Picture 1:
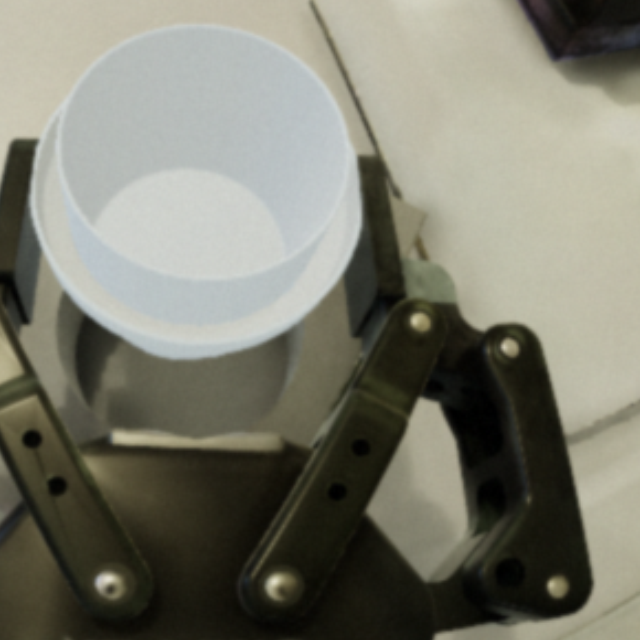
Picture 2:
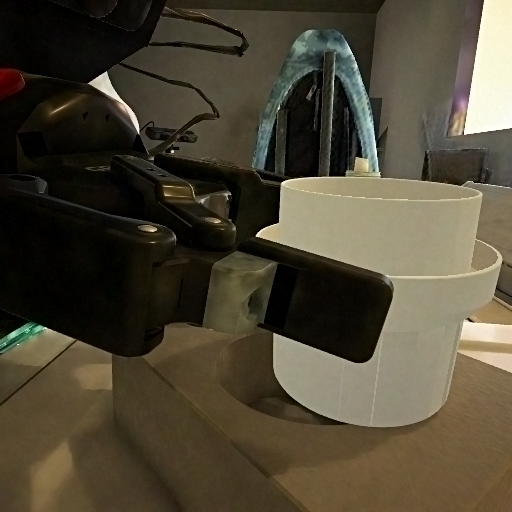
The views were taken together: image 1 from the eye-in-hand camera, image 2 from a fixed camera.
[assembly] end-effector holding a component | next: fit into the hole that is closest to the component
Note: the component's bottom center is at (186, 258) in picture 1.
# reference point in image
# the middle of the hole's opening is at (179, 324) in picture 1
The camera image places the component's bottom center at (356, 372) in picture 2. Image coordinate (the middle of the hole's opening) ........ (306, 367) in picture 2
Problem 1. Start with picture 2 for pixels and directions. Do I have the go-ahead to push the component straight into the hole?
Not yet. Swing the component's top 4° away from the camera, pivoting on its bottom. Move the component 18 mm left and 4 mm away from the camera. Then slide it straight in.
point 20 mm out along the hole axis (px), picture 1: (177, 301)
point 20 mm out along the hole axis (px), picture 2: (310, 316)
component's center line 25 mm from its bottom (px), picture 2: (363, 306)
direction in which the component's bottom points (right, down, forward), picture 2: [-0.02, 0.96, 0.28]
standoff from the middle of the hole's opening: 3 mm
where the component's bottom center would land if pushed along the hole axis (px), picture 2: (355, 381)
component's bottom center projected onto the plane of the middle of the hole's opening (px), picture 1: (186, 262)
